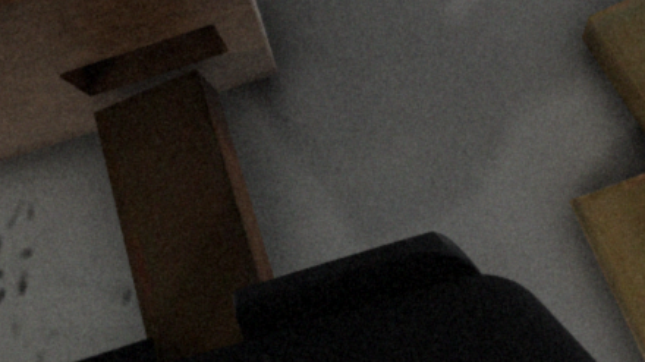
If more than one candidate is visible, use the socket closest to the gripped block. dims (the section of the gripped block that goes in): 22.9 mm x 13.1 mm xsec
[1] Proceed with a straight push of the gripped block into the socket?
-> Not yet. Tilt the gripped block's back end 12 degrees away from the camera, pivoting on its leading end. Twist it 7 degrees clockwise, as seen from its back end. Shift the gripped block 14 mm towards the camera. Then guide it straight in.
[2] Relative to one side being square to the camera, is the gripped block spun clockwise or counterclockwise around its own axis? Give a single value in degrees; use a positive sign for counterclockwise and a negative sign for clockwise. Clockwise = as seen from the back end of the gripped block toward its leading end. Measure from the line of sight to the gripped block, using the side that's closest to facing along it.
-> 16
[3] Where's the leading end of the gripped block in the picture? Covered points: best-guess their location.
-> (156,101)
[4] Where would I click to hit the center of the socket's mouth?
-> (147,62)
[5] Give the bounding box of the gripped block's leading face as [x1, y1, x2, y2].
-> [92, 67, 218, 131]
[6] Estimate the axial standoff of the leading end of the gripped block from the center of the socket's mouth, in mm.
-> 4 mm
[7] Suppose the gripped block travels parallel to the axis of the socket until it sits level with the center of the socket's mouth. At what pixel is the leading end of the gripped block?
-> (151,83)
